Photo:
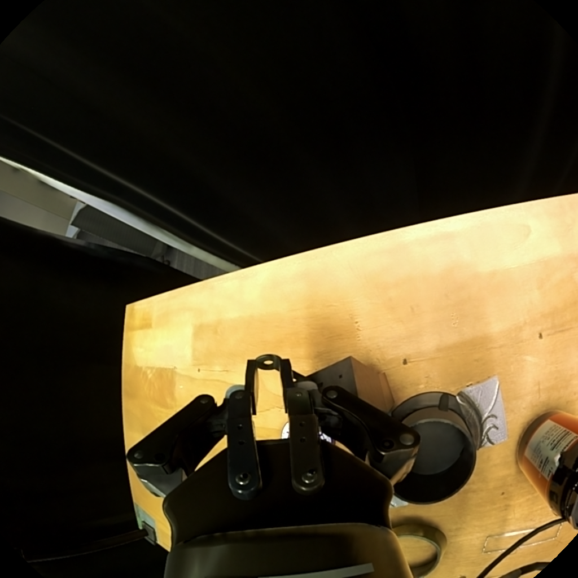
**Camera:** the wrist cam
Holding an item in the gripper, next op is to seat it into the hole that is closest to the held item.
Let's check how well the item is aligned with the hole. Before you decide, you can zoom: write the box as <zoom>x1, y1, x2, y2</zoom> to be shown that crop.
<zoom>270, 330, 370, 430</zoom>
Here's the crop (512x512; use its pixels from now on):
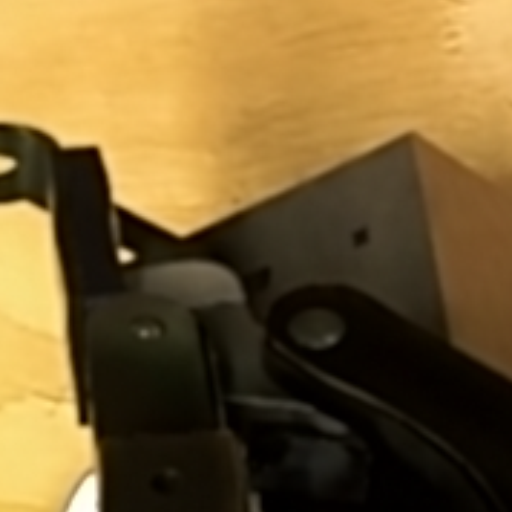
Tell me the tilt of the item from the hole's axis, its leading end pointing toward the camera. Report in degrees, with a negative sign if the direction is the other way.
-1
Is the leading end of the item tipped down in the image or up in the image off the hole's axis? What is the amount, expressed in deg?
0°
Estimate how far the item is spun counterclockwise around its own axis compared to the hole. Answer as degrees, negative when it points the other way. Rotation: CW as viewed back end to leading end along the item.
4
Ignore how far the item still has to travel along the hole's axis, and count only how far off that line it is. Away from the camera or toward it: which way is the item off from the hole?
away
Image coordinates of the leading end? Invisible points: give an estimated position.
(195, 265)
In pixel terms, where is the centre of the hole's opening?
(244, 286)
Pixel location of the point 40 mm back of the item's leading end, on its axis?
(16, 178)
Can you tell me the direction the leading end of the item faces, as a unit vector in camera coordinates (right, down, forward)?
[0.66, 0.52, 0.54]
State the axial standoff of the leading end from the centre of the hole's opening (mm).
5.5 mm
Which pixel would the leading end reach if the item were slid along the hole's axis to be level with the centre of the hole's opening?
(217, 275)
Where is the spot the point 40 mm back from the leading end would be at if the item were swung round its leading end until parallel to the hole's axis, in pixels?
(13, 177)
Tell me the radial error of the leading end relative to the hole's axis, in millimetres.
6.4 mm
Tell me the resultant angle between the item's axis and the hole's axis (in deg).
1°
